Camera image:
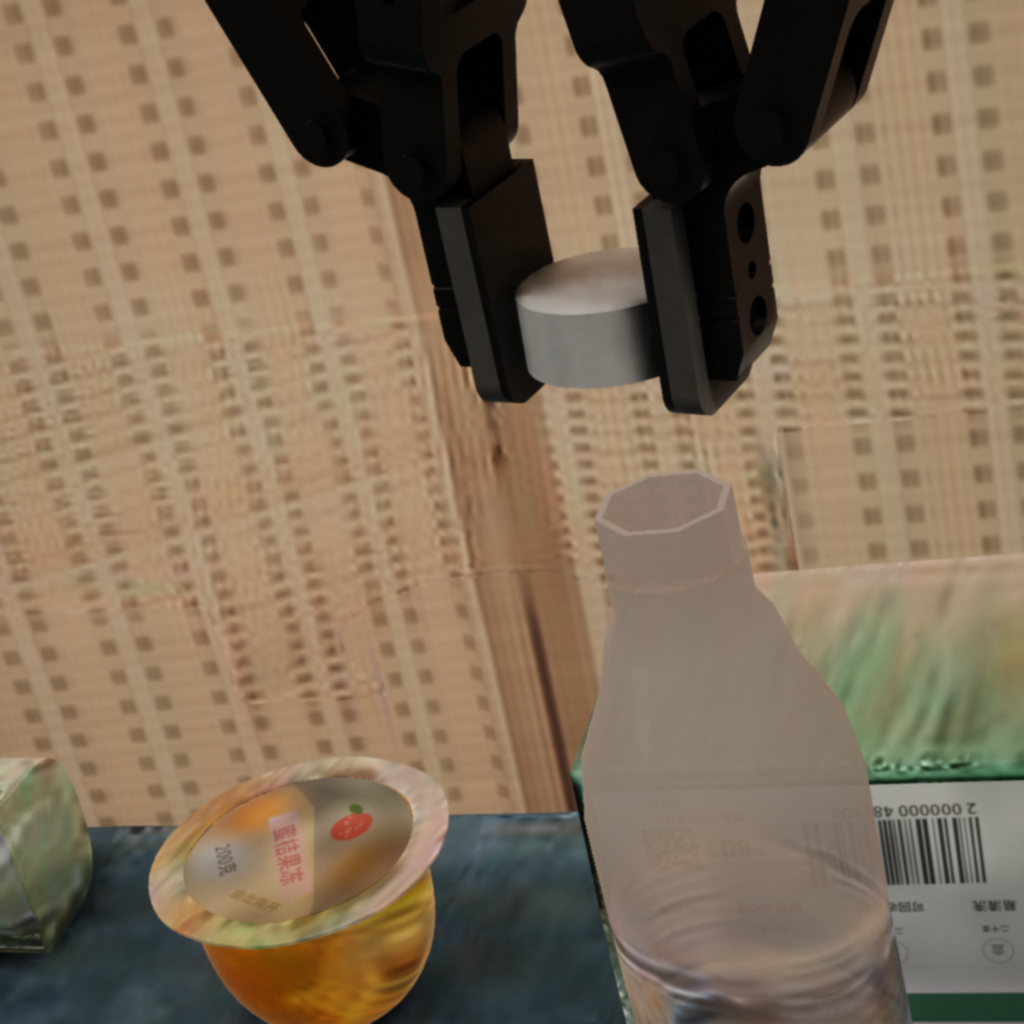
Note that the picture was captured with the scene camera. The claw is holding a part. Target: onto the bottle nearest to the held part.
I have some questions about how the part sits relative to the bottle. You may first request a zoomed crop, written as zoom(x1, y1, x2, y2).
zoom(440, 200, 810, 570)
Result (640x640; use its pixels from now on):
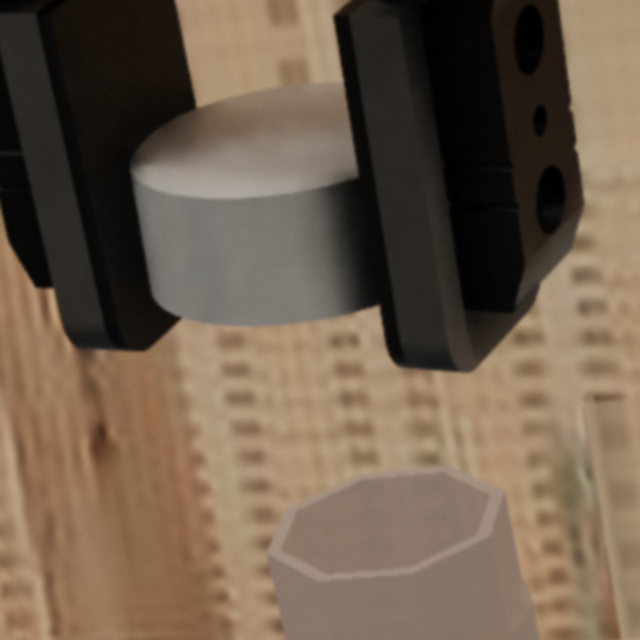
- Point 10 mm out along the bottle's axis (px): (367, 435)
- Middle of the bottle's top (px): (385, 522)
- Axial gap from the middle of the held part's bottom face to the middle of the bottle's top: 30 mm
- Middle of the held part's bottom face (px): (303, 265)
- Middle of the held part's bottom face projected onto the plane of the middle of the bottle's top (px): (359, 531)
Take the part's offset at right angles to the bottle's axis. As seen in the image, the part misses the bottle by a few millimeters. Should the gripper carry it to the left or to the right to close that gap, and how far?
To the right, 3 mm
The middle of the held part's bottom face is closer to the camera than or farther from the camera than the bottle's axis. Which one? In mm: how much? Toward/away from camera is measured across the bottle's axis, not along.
1 mm closer
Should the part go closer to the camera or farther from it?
Farther
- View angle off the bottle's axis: 63.7 deg
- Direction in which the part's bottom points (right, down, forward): [0.16, 0.90, 0.41]
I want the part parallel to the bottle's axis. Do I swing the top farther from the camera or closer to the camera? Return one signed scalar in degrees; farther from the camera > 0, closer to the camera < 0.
-1.6
